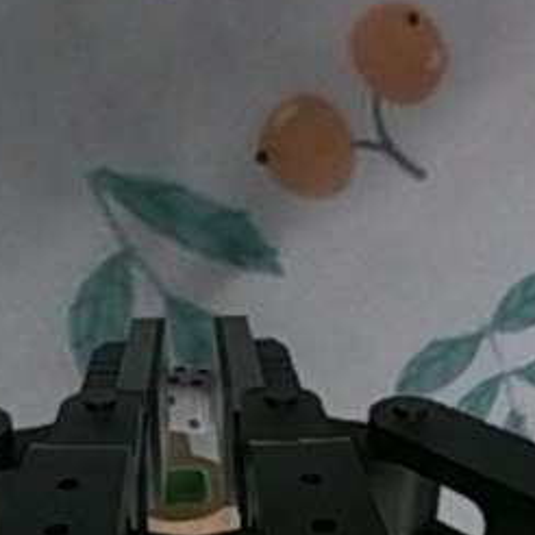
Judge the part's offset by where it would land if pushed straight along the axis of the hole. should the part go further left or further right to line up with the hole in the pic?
further left

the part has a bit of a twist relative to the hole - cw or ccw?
cw

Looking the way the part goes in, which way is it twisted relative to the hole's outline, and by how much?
Clockwise, 20°

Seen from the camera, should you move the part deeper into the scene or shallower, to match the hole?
Shallower

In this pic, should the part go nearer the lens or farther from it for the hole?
Nearer

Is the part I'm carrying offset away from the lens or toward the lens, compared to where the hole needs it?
It's offset away from the lens.

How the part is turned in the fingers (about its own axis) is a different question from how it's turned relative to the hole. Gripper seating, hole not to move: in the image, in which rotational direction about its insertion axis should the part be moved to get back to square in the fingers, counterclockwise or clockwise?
Counterclockwise
